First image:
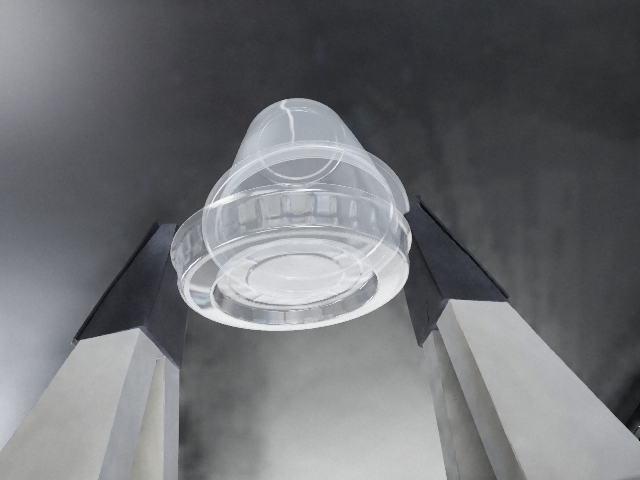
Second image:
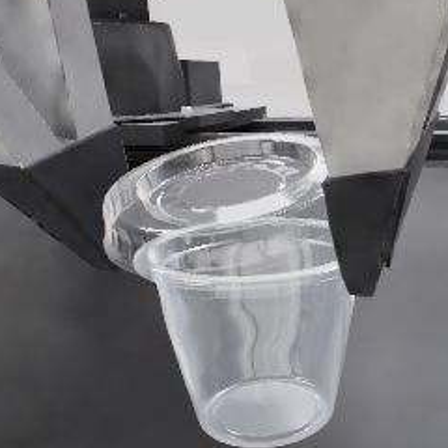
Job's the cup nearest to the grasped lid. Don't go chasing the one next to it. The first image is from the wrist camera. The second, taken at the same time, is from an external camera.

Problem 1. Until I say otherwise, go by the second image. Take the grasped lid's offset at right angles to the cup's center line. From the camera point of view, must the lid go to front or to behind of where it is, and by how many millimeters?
To front, 1.4 mm

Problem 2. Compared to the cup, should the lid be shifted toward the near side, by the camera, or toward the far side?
Toward the near side, 1.4 mm.

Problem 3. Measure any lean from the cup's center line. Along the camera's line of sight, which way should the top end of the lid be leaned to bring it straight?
Away from the camera

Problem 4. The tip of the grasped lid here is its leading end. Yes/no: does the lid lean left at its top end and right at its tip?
yes

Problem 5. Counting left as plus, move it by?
-3.2 mm

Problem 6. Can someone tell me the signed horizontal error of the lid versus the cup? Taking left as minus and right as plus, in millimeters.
-3.2 mm
